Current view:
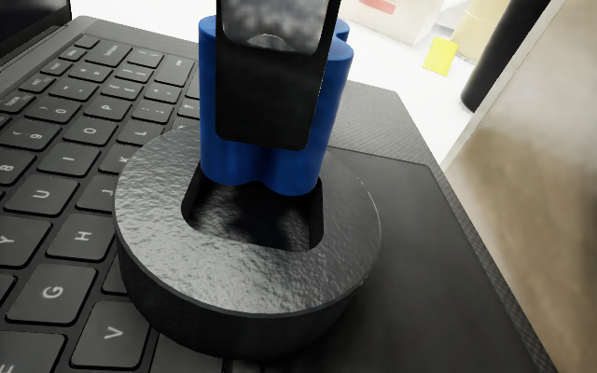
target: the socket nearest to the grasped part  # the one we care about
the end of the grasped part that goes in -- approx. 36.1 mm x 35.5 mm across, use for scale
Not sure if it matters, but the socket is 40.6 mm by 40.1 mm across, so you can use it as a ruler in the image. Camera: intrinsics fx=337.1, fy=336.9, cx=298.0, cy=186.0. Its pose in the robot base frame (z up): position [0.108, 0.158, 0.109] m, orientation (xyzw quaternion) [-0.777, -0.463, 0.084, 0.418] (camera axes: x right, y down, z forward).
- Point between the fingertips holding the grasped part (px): (269, 100)
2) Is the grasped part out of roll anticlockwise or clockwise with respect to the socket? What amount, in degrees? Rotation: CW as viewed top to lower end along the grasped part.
1.3° clockwise
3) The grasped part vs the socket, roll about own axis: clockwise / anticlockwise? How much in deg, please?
1.3° clockwise
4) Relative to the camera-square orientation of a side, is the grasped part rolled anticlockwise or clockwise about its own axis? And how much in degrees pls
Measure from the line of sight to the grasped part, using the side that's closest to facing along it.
3.3° clockwise
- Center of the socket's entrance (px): (259, 192)
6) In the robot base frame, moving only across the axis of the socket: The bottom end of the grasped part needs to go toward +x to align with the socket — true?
Yes
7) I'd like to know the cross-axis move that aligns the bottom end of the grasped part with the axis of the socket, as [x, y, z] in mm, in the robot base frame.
[12.0, -7.8, 0.0]
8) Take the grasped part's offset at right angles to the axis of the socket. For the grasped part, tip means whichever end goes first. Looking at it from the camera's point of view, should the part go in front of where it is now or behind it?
front
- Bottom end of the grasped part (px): (263, 154)
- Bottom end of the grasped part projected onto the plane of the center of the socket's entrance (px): (261, 163)
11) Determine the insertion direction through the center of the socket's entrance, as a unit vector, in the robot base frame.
[0.00, 0.00, -1.00]
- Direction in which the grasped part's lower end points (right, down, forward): [-0.17, 0.73, 0.66]
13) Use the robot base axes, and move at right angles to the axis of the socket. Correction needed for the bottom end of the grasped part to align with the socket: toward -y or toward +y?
-y
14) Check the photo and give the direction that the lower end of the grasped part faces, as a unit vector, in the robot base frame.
[0.03, 0.08, -1.00]
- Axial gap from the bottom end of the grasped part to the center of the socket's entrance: 0.4 cm
